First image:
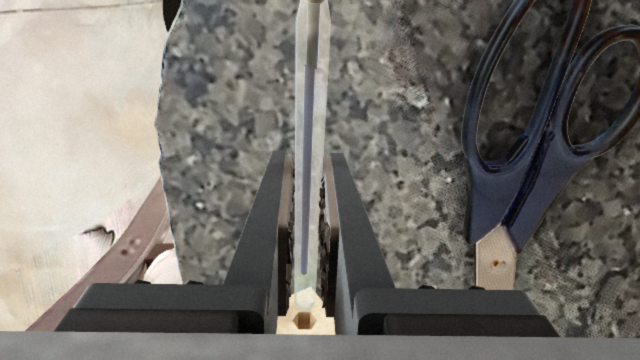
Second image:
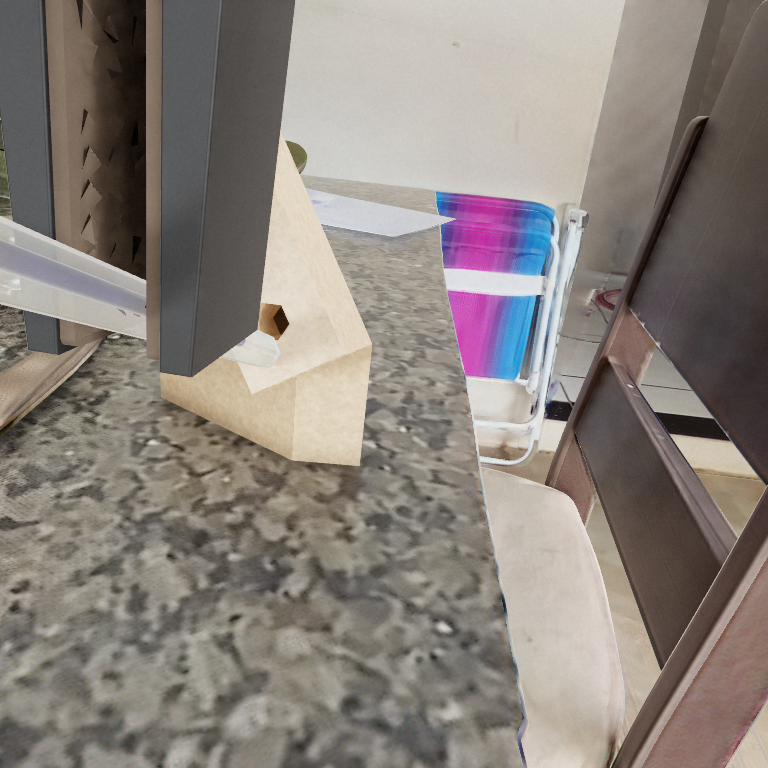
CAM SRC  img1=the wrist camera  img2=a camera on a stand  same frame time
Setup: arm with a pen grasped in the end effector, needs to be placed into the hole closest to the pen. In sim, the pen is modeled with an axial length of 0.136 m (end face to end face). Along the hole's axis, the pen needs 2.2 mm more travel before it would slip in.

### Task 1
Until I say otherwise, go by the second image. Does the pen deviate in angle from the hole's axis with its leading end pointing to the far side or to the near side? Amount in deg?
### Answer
far side, 4°
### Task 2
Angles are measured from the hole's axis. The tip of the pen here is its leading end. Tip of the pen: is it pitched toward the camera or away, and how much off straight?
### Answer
Away, 4°
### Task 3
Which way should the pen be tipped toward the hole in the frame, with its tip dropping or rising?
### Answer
rising
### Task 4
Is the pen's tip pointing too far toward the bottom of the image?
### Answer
Yes
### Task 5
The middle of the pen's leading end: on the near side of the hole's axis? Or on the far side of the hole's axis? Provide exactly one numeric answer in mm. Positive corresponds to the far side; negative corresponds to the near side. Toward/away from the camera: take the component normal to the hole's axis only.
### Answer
1.9
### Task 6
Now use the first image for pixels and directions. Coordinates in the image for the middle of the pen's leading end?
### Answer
(304, 302)
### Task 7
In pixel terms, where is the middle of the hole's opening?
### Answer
(304, 320)
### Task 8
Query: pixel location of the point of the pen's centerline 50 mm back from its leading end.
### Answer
(307, 214)
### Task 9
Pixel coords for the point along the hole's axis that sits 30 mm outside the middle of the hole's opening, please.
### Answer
(307, 262)
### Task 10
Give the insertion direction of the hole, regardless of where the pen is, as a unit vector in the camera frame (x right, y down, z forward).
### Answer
[-0.05, 0.83, 0.56]
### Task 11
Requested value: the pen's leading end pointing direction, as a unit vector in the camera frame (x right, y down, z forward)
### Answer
[-0.04, 0.73, 0.68]
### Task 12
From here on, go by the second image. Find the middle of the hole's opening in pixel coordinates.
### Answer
(269, 321)
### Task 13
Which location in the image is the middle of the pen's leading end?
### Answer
(263, 351)
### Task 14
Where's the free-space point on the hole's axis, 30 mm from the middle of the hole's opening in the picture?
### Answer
(222, 325)
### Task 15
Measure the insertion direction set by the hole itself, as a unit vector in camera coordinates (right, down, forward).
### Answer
[0.13, -0.12, 0.99]
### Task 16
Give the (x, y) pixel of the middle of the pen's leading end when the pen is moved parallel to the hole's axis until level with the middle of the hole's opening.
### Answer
(266, 350)
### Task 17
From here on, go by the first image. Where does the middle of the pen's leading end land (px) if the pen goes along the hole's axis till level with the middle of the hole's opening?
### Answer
(304, 306)
